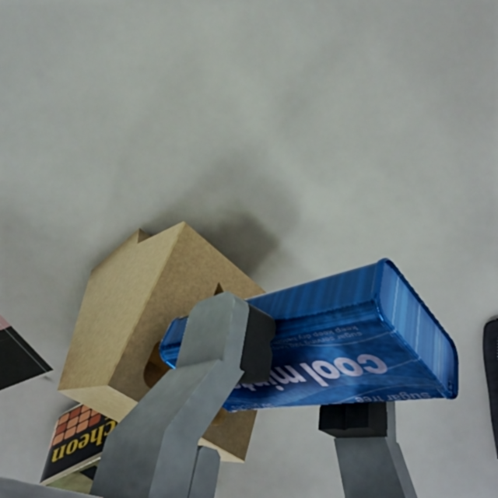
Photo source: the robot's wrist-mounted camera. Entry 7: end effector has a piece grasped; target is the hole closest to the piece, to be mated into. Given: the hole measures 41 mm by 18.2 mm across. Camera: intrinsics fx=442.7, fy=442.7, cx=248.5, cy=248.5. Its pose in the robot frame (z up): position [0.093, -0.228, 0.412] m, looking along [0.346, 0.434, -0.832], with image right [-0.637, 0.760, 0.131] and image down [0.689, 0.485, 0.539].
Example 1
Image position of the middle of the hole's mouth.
(191, 383)

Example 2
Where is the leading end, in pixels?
(205, 365)

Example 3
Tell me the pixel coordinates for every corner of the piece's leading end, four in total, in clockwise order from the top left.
(176, 311), (249, 374), (234, 417), (153, 354)

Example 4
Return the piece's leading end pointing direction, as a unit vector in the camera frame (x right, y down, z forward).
[-0.72, 0.28, 0.64]

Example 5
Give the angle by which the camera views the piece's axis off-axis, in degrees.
41 degrees

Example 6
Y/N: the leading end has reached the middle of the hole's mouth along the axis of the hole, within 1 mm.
no

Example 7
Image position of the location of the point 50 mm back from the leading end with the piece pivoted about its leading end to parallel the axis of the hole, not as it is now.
(323, 350)

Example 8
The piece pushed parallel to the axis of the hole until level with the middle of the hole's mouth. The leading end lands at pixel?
(182, 368)

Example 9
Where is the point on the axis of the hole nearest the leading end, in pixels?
(214, 381)

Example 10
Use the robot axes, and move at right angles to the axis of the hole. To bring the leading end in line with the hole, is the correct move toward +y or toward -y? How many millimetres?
+y, 5.6 mm

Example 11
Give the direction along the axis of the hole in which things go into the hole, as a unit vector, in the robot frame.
[0.86, -0.13, -0.50]

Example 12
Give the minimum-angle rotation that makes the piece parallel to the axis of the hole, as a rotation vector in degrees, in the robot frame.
[0, 1, 0]

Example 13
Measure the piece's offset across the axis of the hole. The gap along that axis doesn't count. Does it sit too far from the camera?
No.

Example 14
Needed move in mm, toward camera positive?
-3.6 mm

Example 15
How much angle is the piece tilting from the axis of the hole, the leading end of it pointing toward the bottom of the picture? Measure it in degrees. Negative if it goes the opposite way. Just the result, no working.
1

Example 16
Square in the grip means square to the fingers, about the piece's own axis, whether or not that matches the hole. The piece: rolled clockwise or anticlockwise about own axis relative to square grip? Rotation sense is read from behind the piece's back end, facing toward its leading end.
clockwise

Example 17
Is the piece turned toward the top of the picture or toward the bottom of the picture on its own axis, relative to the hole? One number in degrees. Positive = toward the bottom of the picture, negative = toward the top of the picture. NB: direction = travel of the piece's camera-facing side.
-5

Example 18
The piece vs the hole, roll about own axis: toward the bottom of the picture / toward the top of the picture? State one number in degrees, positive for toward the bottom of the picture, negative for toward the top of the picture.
-5

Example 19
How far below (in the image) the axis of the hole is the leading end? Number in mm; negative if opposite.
-5.6

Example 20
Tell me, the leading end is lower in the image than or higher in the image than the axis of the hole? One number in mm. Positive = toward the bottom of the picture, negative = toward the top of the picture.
-5.6
